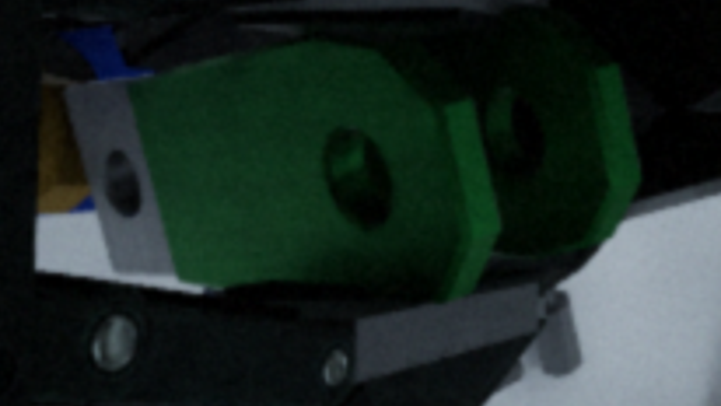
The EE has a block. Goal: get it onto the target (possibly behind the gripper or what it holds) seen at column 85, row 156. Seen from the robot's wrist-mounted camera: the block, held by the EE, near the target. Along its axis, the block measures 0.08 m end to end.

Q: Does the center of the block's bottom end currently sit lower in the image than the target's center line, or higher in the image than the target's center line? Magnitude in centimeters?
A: 0.19 cm higher

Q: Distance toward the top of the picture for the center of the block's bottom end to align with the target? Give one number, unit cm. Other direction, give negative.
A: -0.19

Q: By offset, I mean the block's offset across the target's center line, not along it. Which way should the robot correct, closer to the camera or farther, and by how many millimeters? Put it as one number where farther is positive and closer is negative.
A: -5.4 mm

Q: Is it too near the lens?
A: No

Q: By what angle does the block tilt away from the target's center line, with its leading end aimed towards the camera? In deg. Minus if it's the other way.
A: -18

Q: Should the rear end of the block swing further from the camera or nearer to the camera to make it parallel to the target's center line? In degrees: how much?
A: 18 degrees further

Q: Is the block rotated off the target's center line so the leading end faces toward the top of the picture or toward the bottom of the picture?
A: down

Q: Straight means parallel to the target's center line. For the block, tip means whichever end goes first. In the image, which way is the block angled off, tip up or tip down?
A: Tip down

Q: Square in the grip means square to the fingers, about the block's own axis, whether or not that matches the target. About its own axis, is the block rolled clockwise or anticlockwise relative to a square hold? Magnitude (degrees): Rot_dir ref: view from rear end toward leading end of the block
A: 14 degrees anticlockwise

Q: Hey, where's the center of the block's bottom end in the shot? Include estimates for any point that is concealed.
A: [165, 164]

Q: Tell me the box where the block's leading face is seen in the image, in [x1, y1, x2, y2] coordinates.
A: [59, 59, 259, 277]

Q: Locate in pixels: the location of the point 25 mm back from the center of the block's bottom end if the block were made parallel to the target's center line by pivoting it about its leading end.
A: [305, 204]

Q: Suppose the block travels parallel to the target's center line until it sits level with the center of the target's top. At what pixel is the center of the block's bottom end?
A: [127, 153]
